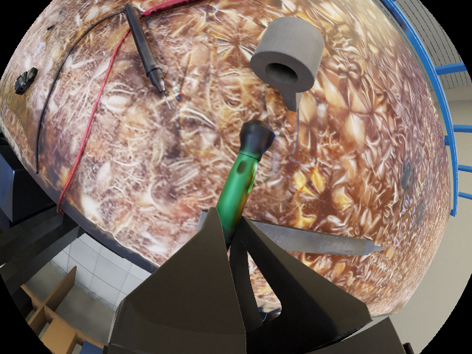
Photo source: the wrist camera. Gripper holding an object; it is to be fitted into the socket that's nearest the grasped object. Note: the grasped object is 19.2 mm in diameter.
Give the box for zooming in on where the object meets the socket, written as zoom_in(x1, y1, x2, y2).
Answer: zoom_in(100, 0, 360, 260)
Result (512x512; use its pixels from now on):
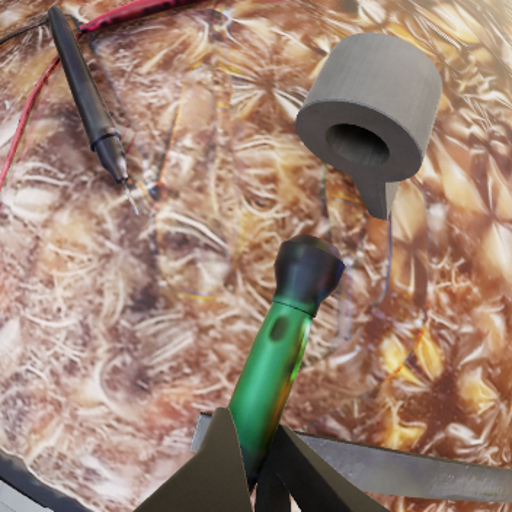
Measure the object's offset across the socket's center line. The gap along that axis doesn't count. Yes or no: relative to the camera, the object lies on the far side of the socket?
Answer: No
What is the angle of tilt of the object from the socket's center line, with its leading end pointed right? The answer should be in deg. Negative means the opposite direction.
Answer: -2
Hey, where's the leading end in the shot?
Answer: (317, 244)
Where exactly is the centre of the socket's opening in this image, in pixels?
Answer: (357, 145)
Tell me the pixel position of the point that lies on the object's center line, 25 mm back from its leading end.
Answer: (286, 327)
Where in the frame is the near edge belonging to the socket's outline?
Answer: (364, 127)
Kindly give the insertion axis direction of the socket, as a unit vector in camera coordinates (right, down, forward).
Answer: [0.38, -0.92, -0.05]
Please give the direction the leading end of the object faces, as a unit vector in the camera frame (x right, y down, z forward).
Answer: [0.35, -0.94, -0.04]
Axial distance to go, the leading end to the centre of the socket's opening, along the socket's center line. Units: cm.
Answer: 3.95 cm
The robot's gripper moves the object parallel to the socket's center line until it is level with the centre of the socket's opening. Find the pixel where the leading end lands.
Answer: (360, 138)
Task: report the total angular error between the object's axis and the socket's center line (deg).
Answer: 2
